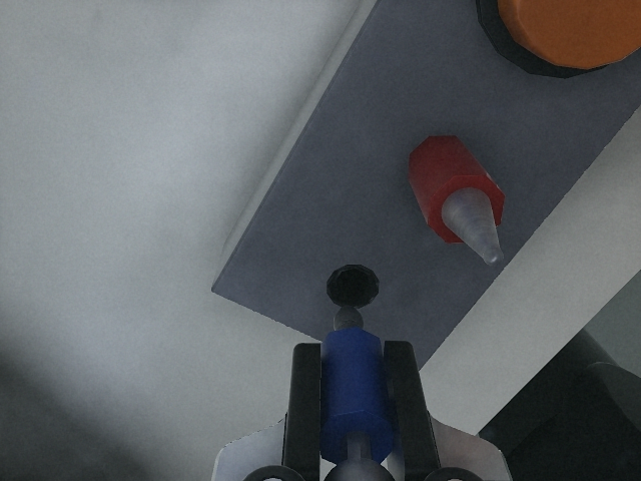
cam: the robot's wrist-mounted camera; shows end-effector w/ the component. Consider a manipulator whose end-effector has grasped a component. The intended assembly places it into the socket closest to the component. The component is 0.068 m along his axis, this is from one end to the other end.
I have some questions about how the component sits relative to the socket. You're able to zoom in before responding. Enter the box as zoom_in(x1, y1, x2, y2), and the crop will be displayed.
zoom_in(270, 240, 450, 420)
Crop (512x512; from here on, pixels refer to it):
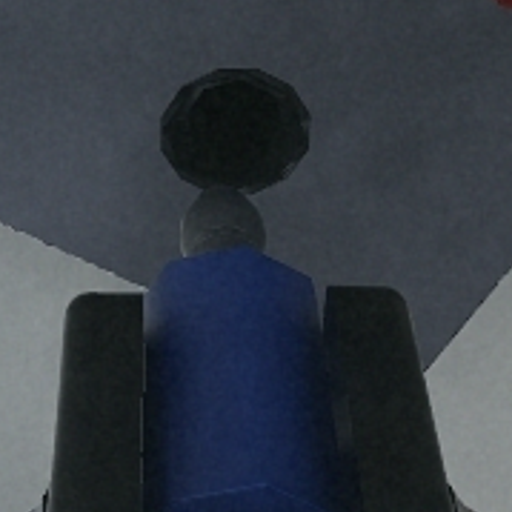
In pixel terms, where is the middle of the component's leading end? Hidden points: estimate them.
(220, 204)
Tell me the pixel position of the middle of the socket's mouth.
(235, 133)
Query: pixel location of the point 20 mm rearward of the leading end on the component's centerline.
(229, 338)
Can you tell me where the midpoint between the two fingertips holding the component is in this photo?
(232, 375)
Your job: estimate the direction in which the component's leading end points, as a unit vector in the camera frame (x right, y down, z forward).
[0.01, -0.46, 0.89]
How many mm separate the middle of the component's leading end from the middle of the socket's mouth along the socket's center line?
8.5 mm
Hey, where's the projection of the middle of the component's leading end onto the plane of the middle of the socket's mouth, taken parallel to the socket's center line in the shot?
(215, 156)
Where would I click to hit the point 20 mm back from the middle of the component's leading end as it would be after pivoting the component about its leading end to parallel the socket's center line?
(235, 338)
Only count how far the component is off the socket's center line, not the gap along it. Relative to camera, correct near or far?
Near
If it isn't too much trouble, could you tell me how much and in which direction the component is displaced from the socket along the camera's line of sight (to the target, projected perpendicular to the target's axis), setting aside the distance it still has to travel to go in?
2.6 mm away from the camera
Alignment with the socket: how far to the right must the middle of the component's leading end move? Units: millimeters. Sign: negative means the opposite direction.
2.3
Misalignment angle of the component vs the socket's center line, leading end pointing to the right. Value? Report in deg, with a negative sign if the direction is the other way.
1.4
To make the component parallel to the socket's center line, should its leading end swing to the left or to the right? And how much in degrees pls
1.4° left
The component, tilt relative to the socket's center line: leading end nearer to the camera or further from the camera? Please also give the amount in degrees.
0.2° further
